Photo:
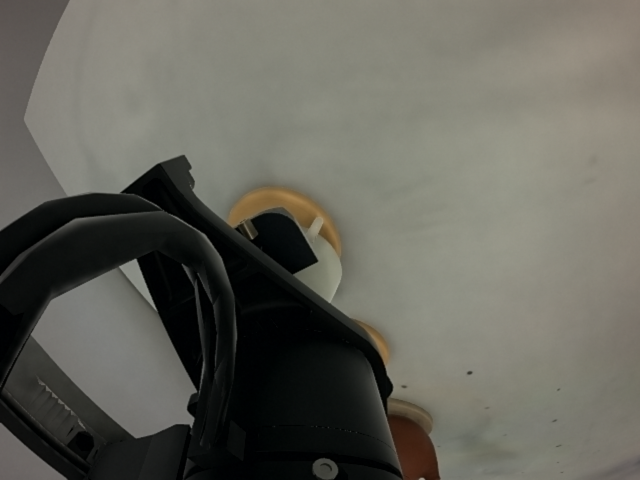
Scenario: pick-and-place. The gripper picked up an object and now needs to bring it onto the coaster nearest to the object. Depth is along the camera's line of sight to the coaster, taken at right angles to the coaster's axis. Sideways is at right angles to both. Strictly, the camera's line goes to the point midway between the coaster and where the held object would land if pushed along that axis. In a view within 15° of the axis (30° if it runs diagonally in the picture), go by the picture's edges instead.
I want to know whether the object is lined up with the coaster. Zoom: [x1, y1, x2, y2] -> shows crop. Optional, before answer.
[170, 120, 400, 350]
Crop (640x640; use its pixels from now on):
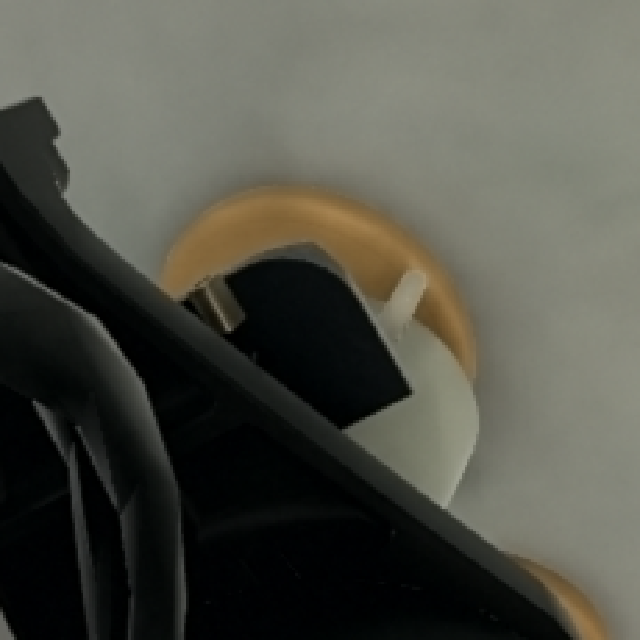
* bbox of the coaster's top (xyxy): [156, 200, 467, 480]

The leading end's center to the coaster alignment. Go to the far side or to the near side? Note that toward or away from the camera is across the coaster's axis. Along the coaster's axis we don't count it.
near side

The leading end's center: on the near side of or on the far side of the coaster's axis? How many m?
0.0014 m to the far side
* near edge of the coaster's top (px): (374, 230)
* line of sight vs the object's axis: 41.1 deg
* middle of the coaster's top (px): (303, 353)
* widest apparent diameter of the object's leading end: 257 px
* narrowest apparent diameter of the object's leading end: 194 px
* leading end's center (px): (353, 401)
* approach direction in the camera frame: [0.28, -0.54, 0.80]
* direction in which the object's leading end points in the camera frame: [0.28, -0.51, 0.82]
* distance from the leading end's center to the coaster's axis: 0.0146 m
